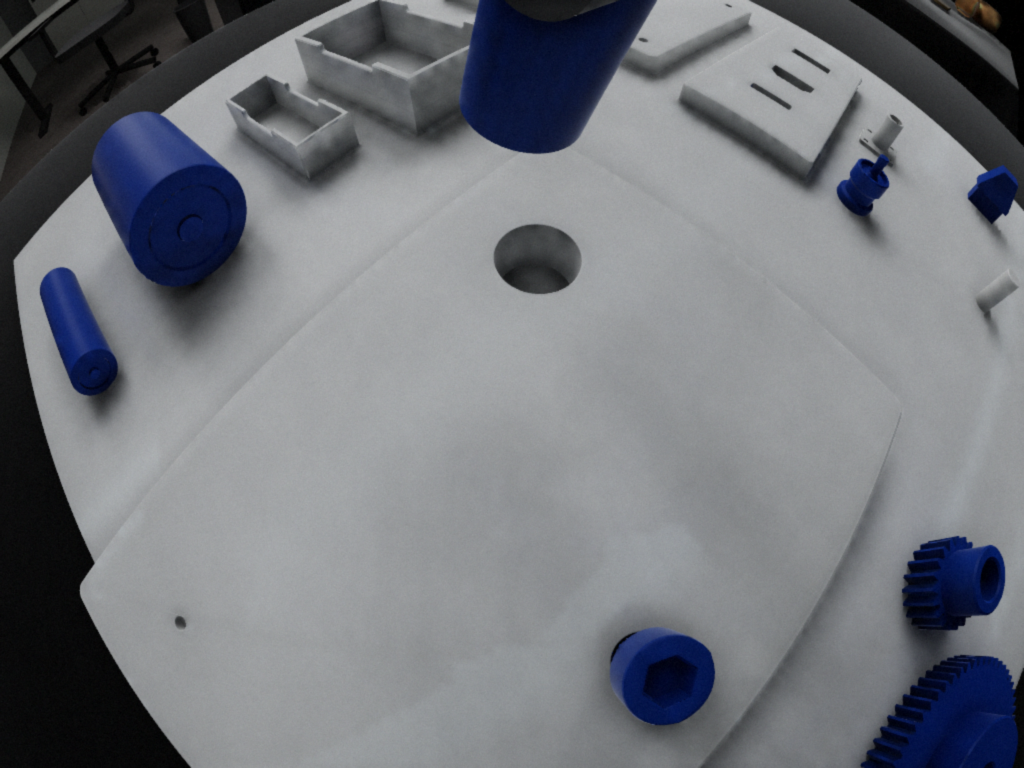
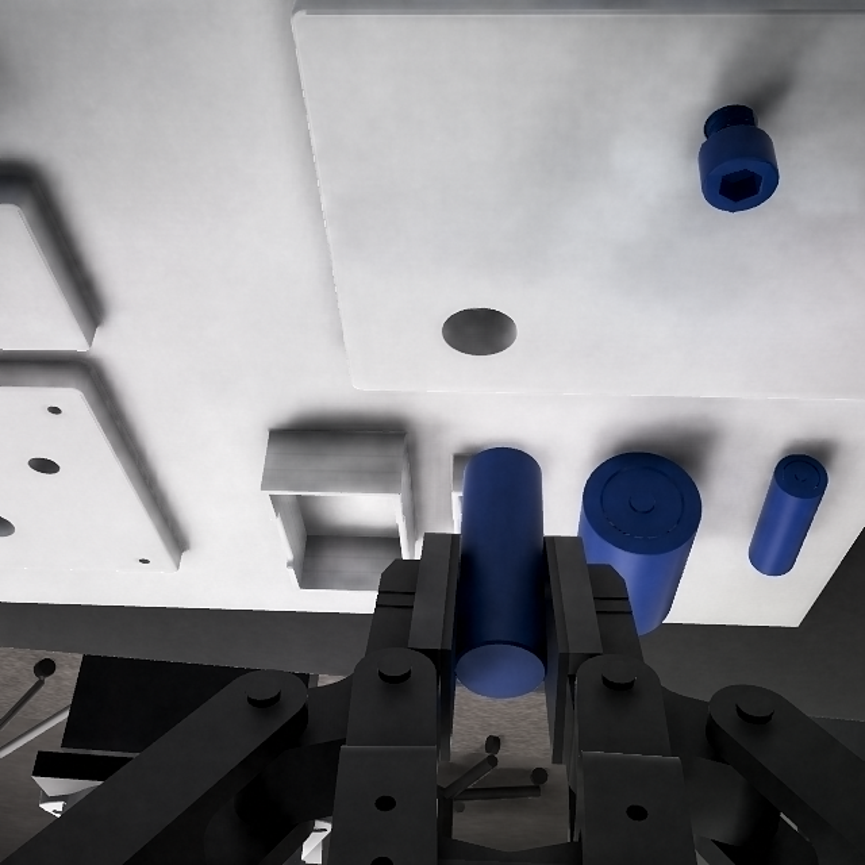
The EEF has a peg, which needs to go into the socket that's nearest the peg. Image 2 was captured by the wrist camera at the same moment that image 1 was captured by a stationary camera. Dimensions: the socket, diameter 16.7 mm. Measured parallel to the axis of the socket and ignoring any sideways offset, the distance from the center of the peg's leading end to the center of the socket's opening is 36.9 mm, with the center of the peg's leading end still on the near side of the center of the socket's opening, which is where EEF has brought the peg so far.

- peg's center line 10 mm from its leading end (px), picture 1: (544, 50)
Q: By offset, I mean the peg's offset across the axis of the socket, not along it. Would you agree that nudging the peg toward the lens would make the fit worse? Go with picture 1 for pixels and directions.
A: Yes
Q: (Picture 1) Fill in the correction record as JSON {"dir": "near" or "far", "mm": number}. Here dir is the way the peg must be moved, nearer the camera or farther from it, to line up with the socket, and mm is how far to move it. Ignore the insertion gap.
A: {"dir": "far", "mm": 4.1}
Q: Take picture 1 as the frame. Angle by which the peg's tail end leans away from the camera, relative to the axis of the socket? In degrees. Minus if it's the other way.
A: -10
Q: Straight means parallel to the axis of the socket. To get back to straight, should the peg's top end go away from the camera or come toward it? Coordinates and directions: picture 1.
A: Away
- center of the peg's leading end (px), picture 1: (522, 108)
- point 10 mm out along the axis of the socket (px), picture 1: (541, 222)
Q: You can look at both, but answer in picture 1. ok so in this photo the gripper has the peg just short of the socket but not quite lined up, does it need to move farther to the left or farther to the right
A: farther to the right
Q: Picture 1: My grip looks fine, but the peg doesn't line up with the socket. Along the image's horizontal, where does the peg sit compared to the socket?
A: To the left of it.
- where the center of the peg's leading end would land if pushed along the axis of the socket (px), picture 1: (517, 273)
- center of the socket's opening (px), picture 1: (538, 256)
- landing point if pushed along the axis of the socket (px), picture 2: (504, 334)
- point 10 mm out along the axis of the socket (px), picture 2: (478, 368)
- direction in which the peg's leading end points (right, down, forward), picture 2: [0.06, -0.65, 0.76]
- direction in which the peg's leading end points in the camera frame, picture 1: [-0.22, 0.19, 0.96]
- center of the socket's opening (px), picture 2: (479, 332)
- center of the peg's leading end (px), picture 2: (502, 474)
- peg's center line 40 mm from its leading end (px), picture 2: (500, 629)
